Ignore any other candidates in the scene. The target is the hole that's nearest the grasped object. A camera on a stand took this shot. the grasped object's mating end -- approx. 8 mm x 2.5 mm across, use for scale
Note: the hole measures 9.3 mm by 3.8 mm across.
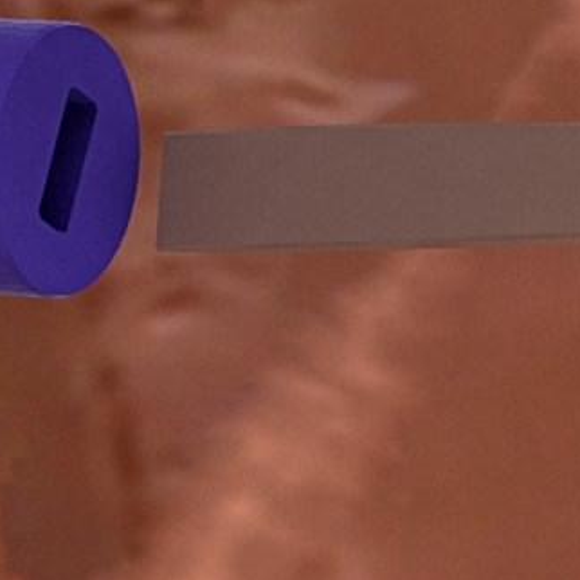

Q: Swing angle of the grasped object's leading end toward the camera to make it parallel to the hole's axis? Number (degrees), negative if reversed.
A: 3
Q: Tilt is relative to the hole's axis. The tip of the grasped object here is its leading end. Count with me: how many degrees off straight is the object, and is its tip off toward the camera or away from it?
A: 3 degrees, away from the camera.
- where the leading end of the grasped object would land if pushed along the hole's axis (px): (128, 189)
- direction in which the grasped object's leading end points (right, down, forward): [-0.76, 0.03, 0.65]
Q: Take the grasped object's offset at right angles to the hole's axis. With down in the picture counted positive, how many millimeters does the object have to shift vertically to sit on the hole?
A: -2 mm
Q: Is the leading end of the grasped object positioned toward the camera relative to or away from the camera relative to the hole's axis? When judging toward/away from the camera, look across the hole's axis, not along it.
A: away
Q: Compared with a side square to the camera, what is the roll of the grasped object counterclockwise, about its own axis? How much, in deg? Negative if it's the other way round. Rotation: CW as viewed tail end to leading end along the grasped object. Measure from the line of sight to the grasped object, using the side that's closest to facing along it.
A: -9
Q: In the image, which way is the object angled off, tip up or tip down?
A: Tip down
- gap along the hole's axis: 3 mm
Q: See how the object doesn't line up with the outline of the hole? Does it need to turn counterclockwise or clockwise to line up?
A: clockwise
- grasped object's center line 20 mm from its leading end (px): (421, 186)
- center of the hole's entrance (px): (68, 160)
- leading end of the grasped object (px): (162, 191)
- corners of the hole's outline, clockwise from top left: (70, 83), (98, 105), (65, 236), (37, 215)
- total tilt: 5°
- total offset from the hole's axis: 8 mm
